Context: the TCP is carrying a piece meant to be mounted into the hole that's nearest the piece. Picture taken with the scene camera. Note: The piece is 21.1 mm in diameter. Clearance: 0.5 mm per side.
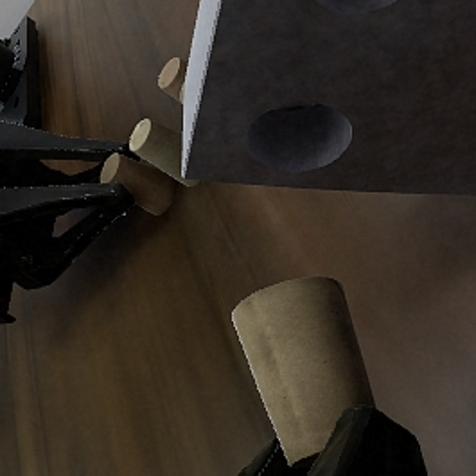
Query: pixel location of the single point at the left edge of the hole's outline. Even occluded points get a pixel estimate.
(245, 144)
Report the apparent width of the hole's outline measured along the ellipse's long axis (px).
107 px
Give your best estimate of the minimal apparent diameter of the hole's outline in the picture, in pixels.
68 px
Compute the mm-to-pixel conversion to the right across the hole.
4.8
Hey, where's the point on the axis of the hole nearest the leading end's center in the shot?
(317, 281)
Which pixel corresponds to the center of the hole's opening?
(298, 139)
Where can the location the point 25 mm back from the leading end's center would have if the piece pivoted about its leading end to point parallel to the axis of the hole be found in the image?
(300, 428)
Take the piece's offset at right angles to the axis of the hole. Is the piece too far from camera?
Yes
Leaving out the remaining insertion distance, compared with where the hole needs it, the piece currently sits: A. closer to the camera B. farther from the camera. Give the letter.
B
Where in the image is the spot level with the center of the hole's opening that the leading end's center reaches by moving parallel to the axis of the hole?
(273, 163)
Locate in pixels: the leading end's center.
(287, 302)
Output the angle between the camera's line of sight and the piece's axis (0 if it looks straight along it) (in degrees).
68.1°
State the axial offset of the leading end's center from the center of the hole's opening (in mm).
33.7 mm
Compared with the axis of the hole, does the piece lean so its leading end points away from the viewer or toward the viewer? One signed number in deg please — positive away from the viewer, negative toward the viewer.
-5.0
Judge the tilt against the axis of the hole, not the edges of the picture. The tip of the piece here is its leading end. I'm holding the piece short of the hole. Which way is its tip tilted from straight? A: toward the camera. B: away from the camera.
A
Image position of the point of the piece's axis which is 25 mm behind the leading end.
(328, 426)
